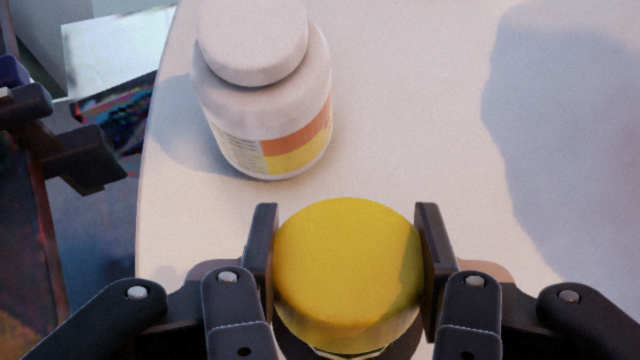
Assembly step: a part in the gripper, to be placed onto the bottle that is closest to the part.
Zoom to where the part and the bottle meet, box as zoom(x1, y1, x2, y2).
zoom(240, 160, 440, 360)
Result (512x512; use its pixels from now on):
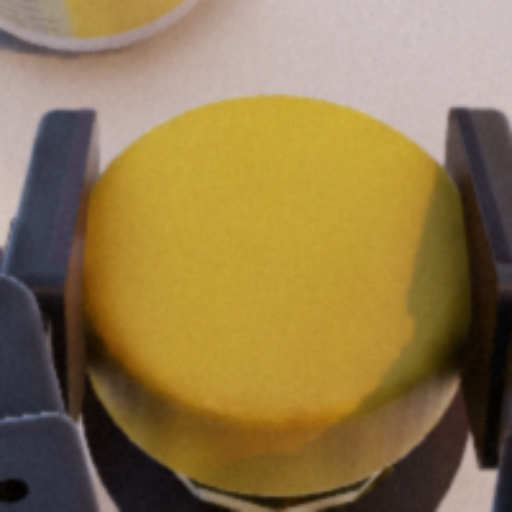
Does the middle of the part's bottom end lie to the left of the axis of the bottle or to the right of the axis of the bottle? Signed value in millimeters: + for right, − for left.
-0.7
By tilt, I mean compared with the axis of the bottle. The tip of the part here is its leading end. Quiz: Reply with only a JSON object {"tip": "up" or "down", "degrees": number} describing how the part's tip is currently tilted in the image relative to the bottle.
{"tip": "down", "degrees": 23}
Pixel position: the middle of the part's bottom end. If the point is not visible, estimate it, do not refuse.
[272, 328]
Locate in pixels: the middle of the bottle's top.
[277, 345]
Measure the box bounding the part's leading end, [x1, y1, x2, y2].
[82, 180, 463, 502]
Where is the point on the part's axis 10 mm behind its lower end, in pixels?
[275, 274]
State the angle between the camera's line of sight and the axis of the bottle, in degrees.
10
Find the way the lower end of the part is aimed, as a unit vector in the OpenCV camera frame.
[0.00, 0.69, 0.72]
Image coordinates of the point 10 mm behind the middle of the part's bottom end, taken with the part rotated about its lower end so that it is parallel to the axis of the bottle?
[273, 309]
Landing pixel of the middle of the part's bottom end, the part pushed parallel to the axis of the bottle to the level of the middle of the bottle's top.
[271, 342]
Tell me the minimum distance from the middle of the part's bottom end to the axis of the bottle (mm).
0.8
